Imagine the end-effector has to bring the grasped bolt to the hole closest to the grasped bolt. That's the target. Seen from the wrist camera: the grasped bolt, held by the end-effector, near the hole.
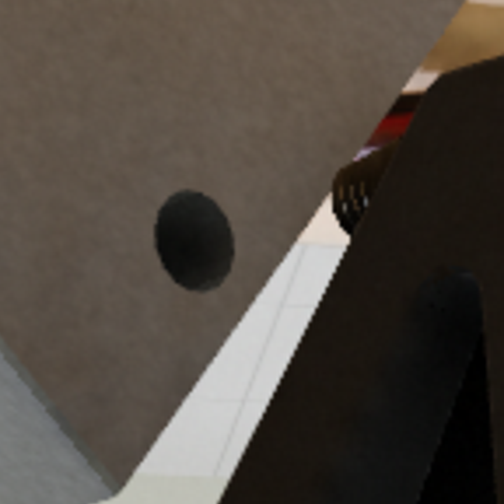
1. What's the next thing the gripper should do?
Swing the grasped bolt's back end 4 deg down in the image, pivoting on its leading end. Shift the grasped bolt 2.3 mm up in the image and 4.5 mm away from the camera. Then guide it straight in.
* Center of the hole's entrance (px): [195, 240]
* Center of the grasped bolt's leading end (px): [357, 207]
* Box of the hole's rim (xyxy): [155, 189, 233, 292]
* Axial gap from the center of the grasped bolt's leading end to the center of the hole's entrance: 21.4 mm
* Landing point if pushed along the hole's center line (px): [163, 286]
